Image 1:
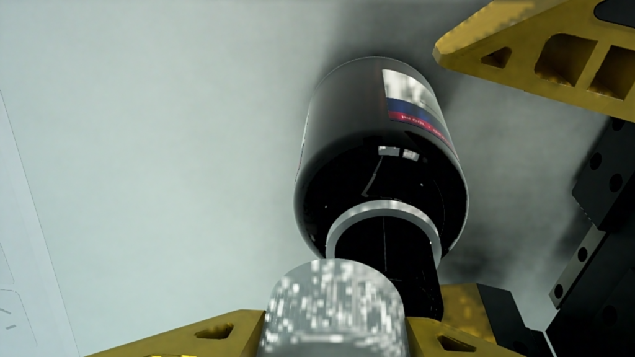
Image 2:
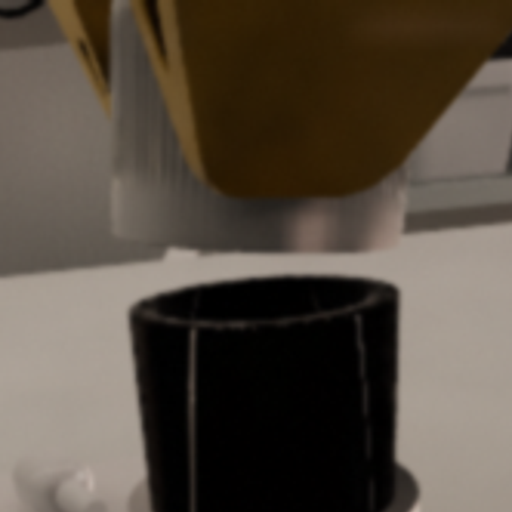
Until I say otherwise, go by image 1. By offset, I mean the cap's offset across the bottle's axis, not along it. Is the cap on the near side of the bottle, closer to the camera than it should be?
Yes
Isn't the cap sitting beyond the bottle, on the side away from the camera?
No
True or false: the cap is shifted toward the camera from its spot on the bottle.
True
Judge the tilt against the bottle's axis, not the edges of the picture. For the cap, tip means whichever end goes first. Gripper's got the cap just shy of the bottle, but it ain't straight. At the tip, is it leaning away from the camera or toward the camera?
Away
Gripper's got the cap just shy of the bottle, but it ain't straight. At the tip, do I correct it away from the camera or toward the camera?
Toward
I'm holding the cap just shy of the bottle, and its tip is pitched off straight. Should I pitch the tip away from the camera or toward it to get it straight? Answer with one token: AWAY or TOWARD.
TOWARD
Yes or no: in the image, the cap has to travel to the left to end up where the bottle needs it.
No
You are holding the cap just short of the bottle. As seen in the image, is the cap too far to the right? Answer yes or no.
No
